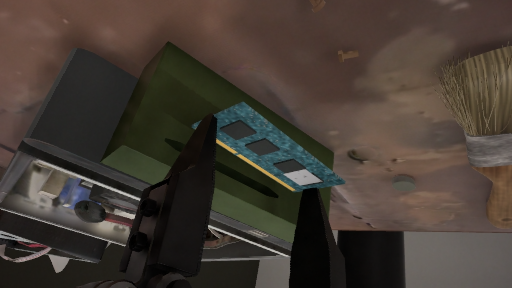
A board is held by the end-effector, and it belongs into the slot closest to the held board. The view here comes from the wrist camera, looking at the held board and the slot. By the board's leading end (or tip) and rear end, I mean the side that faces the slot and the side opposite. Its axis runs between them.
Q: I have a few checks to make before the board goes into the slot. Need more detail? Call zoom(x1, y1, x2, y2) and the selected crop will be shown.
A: zoom(40, 30, 290, 280)
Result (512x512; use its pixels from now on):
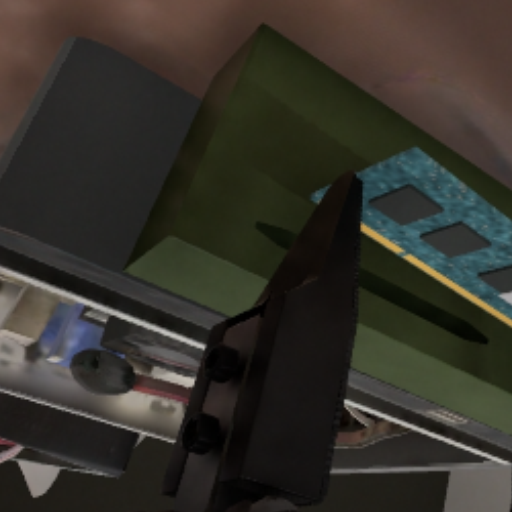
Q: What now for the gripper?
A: Swing the board's rear end 3.6° up in the image and 5.1° toward the camera, pivoting on its leading end. Move the board 2.0 mm toward the camera. Then slide it straight in.
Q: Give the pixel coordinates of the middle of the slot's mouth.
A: x=384, y=289
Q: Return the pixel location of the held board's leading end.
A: x=428, y=271
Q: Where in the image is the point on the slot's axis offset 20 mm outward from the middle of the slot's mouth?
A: x=437, y=269
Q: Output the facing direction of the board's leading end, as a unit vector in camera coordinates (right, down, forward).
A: [-0.72, 0.23, 0.66]
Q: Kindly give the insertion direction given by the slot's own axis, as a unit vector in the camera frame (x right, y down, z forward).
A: [-0.64, 0.27, 0.72]
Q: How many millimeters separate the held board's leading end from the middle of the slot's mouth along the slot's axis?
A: 14.8 mm
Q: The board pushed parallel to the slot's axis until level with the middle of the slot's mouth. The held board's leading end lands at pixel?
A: x=389, y=285
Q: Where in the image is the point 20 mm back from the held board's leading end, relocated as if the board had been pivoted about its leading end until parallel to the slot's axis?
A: x=489, y=249
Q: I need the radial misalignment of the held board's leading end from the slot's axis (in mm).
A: 2.0 mm
